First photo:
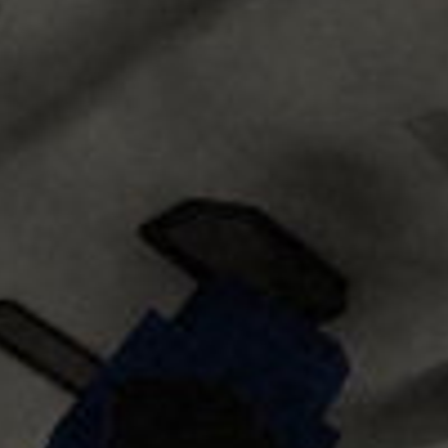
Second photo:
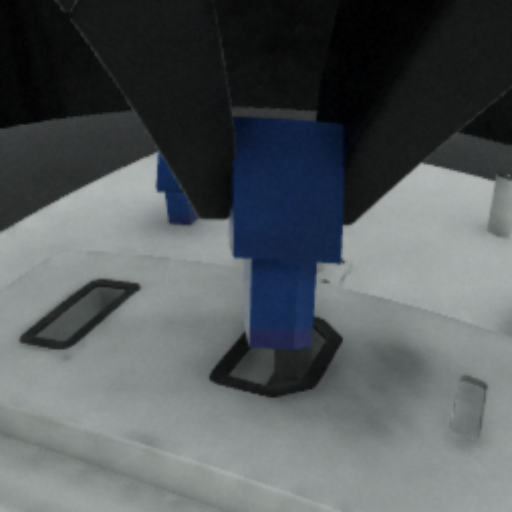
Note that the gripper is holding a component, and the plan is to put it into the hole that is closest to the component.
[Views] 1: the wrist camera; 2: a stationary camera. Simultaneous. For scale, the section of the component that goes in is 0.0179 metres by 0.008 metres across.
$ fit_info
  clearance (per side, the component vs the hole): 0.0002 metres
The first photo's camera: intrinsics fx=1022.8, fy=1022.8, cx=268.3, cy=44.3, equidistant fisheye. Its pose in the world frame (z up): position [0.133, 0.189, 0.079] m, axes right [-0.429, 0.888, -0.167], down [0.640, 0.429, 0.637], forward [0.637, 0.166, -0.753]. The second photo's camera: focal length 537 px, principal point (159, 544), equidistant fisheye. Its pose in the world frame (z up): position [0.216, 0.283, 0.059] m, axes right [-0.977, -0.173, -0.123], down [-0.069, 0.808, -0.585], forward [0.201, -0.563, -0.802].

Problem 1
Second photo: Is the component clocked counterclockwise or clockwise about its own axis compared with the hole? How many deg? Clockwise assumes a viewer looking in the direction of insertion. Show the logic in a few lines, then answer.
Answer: Across its leading end, its midline runs from (245, 331) to (304, 334)
Matched to the hole, that would run from (247, 329) to (303, 337)
So it's rolled about 25° counterclockwise
=> Counterclockwise, 25 degrees
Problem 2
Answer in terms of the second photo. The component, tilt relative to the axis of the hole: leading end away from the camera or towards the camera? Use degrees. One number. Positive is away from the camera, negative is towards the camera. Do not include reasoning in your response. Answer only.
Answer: -19
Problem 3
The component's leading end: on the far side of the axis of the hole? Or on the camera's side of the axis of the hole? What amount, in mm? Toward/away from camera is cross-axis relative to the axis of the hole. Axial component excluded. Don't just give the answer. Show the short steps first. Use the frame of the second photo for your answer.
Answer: The second photo: leading end at (274, 332), hole at (283, 349)
The first photo: leading end at (274, 328), hole at (253, 267)
Let g be the gap along the axis, d the offset away from the second photo's camera, and s the offset to the right in the second photo
s ≈ -1.3 mm
In the second photo it looks 2.2 mm out along the axis: 0.84 g + 0.55 d + 0.01 s = 2.2
In the first photo it looks 3.5 mm across the axis (right is positive): -0.95 d + 0.31 s = 3.5
Solving: g = 5.3 mm, d = -4.1 mm
=> Camera's side, 4.1 mm
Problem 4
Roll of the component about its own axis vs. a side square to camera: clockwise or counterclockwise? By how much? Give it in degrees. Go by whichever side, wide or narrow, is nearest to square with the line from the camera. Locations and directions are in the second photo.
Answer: Counterclockwise, 6 degrees
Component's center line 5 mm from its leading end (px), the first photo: (253, 360)
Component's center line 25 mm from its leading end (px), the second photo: (278, 148)
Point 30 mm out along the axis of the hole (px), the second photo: (283, 147)
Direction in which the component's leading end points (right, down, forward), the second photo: [0.04, 0.81, 0.59]
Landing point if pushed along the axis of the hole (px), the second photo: (274, 364)
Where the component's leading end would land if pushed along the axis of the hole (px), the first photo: (282, 288)
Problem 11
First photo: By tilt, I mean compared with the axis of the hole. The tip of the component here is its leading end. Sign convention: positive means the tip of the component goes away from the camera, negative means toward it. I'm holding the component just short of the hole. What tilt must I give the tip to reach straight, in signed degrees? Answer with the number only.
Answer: -8
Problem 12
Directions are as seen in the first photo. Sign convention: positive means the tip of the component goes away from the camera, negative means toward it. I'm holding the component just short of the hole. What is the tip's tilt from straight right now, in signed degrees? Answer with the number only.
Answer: 8
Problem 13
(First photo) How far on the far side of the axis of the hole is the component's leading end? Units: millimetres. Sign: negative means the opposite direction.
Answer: 2.5
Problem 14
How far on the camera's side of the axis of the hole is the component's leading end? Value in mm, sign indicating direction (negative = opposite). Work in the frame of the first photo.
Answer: -2.5
